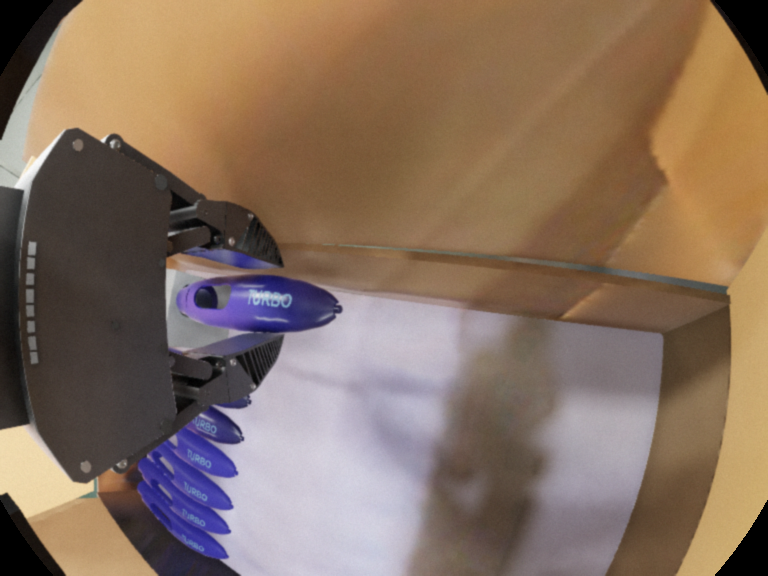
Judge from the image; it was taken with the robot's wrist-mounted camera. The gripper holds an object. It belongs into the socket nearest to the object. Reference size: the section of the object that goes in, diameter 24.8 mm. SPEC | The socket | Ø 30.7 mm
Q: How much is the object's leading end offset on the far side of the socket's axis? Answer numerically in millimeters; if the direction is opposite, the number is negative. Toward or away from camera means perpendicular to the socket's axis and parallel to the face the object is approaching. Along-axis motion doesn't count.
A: -5.6

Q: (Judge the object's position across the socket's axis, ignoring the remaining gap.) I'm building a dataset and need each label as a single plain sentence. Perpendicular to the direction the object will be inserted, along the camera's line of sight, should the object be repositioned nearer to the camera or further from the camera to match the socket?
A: It should be repositioned further from the camera.

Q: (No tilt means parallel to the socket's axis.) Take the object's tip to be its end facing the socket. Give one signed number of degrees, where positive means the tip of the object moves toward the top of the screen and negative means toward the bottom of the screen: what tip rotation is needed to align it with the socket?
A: 5

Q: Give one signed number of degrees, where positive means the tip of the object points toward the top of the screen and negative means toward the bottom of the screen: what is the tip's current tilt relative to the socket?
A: -5

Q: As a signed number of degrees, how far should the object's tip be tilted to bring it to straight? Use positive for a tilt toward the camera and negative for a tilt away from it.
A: +6°

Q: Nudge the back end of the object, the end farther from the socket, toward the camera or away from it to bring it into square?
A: Away from it

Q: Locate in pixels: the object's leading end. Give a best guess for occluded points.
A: [187, 300]

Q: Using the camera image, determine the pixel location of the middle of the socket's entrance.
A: [191, 300]

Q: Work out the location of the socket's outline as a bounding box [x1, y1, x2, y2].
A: [177, 283, 204, 317]

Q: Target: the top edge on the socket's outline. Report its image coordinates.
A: [194, 284]

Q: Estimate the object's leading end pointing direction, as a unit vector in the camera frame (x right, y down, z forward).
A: [-0.90, 0.01, 0.43]

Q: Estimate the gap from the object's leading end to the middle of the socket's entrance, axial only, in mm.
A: 2.2

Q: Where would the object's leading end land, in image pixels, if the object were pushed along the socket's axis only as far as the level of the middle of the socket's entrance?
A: [186, 300]

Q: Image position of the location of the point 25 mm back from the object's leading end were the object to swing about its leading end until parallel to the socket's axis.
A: [202, 304]
